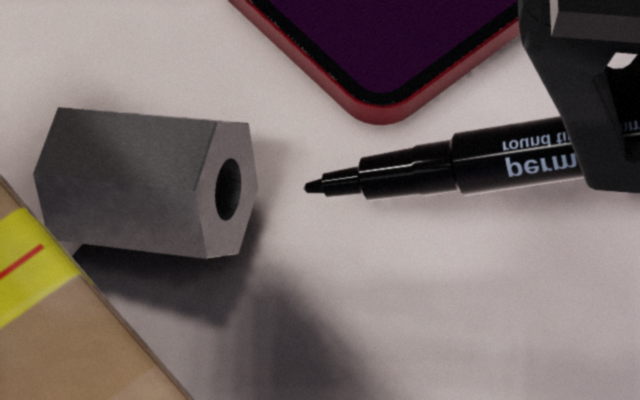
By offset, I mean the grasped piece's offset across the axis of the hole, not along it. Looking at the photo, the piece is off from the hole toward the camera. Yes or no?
Yes
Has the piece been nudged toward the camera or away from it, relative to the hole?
Toward it
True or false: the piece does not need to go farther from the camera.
False
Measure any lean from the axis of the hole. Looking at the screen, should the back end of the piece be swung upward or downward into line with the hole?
downward
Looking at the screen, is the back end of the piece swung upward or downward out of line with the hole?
upward
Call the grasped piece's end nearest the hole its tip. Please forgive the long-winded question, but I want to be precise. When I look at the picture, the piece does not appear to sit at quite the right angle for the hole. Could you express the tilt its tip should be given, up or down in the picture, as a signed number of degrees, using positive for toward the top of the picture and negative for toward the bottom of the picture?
+14.1°
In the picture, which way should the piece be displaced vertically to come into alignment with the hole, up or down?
Down
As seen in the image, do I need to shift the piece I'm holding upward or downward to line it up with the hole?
downward
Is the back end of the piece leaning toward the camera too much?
No
